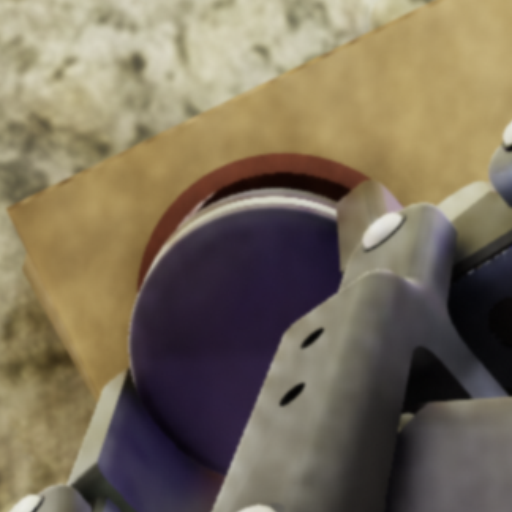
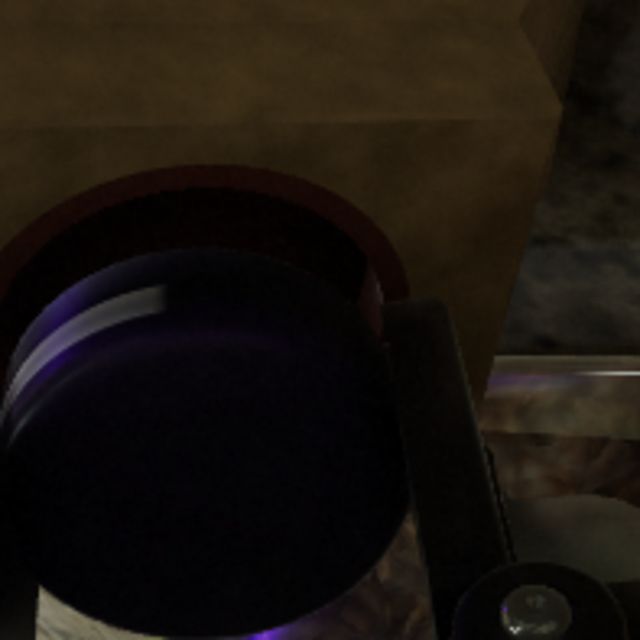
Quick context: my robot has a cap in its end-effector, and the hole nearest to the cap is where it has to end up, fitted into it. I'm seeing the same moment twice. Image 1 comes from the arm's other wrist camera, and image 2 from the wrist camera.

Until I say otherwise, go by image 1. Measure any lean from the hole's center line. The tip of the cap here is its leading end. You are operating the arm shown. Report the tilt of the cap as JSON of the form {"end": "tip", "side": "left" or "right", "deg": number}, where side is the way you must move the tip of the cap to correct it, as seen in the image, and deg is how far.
{"end": "tip", "side": "right", "deg": 8}

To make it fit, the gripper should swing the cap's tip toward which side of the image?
Right

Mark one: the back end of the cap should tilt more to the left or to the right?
left

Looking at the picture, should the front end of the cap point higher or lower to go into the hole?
lower

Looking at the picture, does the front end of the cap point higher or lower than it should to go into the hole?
higher

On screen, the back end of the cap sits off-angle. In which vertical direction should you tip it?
Up
